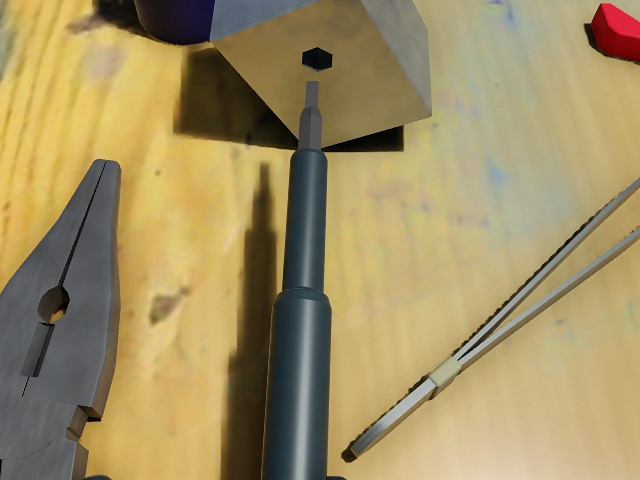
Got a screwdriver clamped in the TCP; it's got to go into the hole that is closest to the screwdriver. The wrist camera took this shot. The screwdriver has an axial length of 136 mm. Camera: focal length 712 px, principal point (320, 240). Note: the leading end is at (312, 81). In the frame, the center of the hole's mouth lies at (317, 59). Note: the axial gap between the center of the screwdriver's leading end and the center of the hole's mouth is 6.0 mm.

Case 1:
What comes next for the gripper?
Tilt the screwdriver's back end 4° toward the viewer, pivoting on its leading end. Then guide it straight in.

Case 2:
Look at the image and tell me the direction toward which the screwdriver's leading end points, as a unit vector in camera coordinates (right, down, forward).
[0.03, -0.91, 0.41]

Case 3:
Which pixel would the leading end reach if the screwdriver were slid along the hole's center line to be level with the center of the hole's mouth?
(313, 58)
